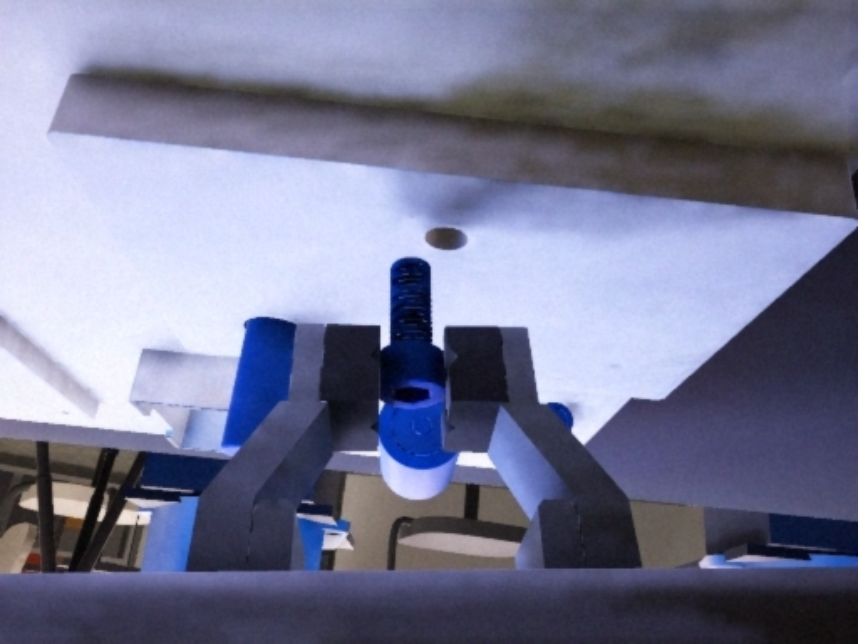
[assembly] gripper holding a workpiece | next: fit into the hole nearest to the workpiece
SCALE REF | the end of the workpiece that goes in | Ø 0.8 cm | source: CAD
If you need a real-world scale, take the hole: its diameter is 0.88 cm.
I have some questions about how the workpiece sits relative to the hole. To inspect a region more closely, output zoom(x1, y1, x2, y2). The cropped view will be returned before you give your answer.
zoom(260, 140, 560, 440)
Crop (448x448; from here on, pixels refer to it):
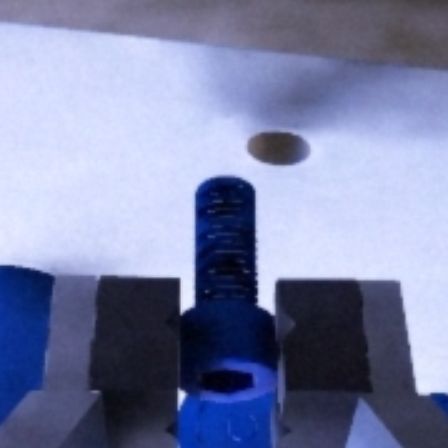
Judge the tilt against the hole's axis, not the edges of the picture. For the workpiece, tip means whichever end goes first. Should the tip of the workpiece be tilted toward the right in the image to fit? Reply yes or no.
yes
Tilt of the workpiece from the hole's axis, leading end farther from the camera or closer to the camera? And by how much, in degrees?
Farther, 7°
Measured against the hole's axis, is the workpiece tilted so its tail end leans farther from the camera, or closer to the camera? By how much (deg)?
Closer, 7°
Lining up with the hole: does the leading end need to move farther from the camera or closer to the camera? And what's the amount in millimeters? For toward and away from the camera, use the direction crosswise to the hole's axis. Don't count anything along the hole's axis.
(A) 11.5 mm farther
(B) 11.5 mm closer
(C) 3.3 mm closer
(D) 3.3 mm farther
D
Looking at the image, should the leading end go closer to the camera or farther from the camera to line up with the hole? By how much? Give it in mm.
Farther, 3.3 mm
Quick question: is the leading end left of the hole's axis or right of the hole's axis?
Left
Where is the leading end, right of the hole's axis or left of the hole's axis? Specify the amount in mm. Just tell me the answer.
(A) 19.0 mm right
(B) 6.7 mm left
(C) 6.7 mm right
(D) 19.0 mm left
B
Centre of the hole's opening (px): [278, 149]
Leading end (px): [225, 191]
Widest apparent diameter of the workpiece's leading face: 61 px
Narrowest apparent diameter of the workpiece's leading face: 35 px
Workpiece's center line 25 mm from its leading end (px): [226, 359]
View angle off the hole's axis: 59°
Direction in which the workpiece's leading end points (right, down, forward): [-0.02, -0.86, 0.52]
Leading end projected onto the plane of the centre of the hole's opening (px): [231, 131]
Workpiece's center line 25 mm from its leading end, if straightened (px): [205, 368]
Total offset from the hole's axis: 7.5 mm
